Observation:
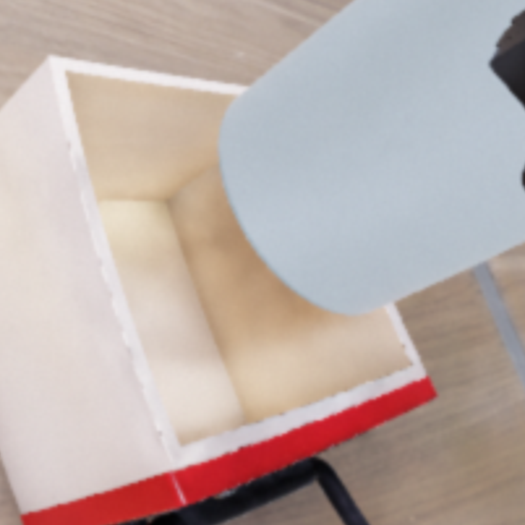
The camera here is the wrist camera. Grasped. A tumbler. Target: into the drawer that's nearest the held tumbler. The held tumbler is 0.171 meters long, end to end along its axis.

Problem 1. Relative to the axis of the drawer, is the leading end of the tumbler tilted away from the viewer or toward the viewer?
toward

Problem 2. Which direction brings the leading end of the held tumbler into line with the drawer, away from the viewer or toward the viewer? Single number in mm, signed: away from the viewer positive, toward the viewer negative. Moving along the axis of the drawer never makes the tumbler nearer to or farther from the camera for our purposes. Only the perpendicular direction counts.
-5

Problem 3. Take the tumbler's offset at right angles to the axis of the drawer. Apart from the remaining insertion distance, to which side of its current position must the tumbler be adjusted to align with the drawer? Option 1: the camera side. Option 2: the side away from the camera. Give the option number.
1

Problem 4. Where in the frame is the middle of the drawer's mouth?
[249, 239]

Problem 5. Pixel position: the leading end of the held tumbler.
[309, 201]

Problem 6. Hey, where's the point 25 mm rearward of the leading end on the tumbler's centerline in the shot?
[374, 160]

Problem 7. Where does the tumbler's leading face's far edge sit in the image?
[359, 170]

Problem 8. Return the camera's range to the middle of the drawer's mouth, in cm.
24.0 cm

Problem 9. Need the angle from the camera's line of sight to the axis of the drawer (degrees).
48.9

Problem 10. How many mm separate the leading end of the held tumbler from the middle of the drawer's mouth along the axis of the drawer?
23 mm

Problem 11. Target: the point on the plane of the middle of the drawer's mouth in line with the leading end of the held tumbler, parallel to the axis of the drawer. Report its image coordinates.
[258, 232]
